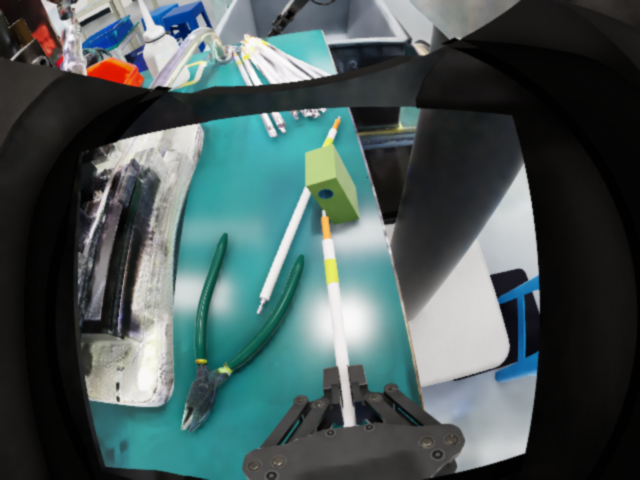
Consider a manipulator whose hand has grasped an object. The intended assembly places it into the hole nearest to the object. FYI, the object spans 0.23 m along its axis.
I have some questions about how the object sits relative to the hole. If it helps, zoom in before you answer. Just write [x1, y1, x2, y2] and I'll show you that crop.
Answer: [270, 180, 370, 280]
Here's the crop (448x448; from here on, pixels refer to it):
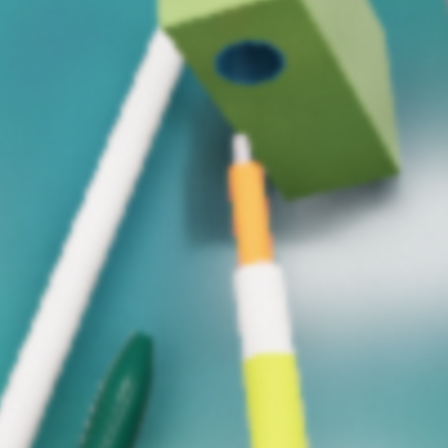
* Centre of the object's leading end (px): [240, 138]
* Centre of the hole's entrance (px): [249, 63]
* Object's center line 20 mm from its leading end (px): [254, 244]
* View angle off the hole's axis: 52°
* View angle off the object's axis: 56°
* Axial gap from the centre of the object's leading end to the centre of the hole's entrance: 11 mm
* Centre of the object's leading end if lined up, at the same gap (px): [252, 119]
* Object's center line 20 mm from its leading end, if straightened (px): [245, 244]
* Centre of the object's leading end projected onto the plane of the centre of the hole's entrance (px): [238, 82]

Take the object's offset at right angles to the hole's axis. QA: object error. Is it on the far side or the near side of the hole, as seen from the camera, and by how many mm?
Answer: Far side, 5 mm

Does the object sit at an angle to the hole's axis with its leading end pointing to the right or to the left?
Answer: Left
